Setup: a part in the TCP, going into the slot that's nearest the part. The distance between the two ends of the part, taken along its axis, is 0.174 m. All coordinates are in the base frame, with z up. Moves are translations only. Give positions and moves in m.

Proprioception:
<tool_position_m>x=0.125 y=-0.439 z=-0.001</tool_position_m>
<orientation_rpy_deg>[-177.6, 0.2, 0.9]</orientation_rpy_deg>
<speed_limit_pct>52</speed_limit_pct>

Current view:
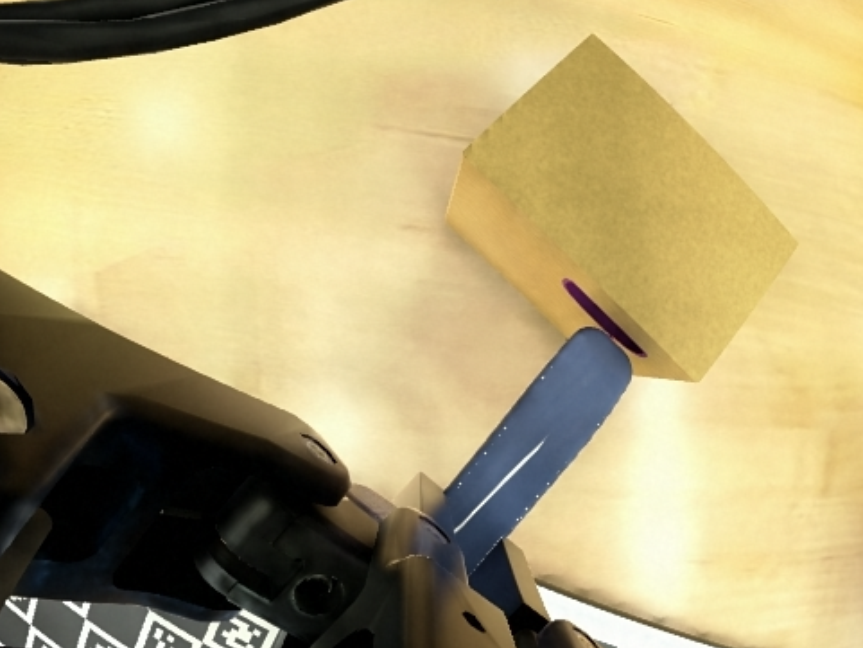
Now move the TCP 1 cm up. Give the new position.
x=0.125 y=-0.439 z=0.009
